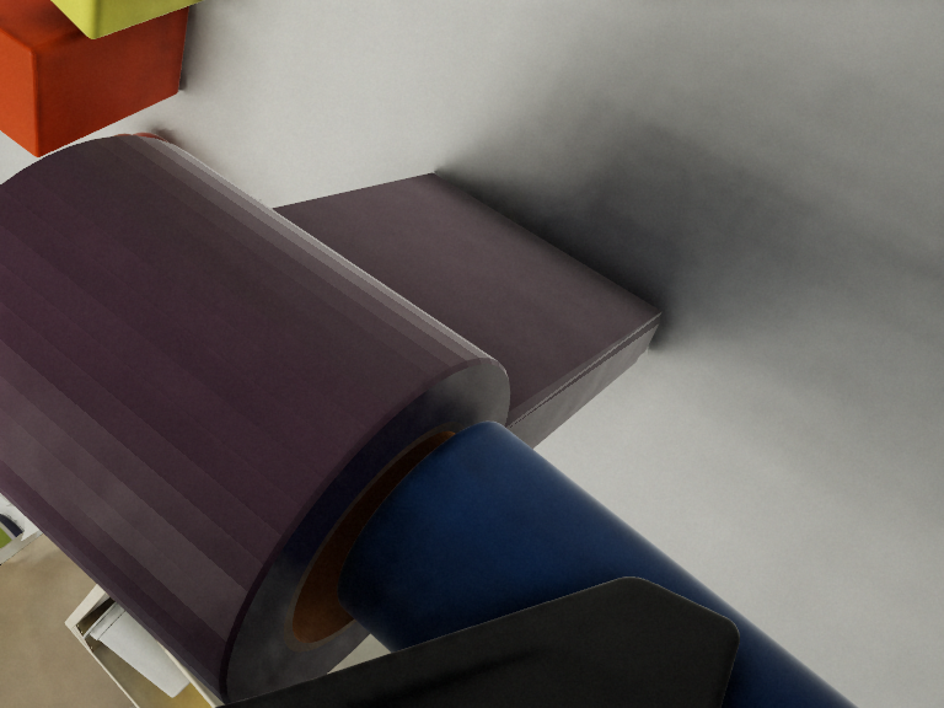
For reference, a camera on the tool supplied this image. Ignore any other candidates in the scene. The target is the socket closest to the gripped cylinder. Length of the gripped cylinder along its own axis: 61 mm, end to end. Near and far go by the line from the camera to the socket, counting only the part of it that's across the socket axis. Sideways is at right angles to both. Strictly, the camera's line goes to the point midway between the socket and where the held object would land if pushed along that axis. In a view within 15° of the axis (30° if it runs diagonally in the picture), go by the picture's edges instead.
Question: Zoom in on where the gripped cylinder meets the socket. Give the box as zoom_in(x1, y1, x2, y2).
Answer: zoom_in(220, 278, 650, 708)
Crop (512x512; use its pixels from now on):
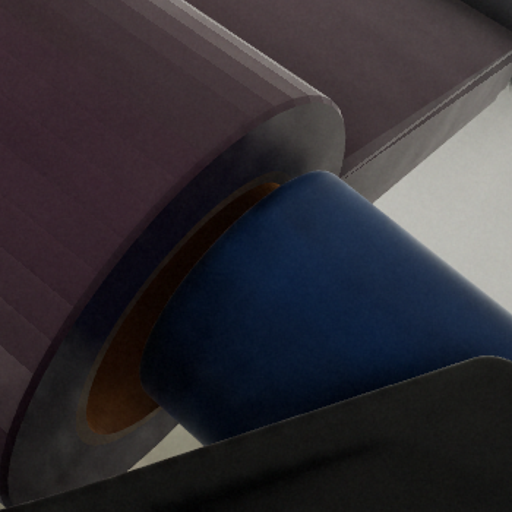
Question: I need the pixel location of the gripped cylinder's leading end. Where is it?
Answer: (238, 278)
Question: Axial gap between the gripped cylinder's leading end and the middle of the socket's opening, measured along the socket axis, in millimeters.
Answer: 1.1 mm
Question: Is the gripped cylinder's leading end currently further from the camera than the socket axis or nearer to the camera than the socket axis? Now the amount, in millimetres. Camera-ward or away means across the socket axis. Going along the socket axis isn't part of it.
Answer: further, 1.6 mm
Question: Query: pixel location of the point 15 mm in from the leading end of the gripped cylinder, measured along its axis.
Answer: (347, 374)
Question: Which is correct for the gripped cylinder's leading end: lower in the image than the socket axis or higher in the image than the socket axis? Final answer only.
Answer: higher
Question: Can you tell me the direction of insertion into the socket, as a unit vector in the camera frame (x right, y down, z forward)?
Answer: [-0.78, -0.53, 0.34]
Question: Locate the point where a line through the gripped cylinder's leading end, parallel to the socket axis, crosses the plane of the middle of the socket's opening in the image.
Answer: (230, 272)
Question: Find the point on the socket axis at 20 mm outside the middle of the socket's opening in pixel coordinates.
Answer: (352, 434)
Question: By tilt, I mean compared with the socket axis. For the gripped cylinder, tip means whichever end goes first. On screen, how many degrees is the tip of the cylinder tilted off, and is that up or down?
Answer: 4°, up
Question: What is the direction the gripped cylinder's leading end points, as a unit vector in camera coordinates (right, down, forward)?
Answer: [-0.74, -0.58, 0.35]
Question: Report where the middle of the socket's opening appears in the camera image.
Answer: (195, 310)
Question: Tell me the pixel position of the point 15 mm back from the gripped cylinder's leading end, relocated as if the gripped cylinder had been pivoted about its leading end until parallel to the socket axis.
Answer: (353, 366)
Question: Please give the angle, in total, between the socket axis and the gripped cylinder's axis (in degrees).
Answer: 4 degrees
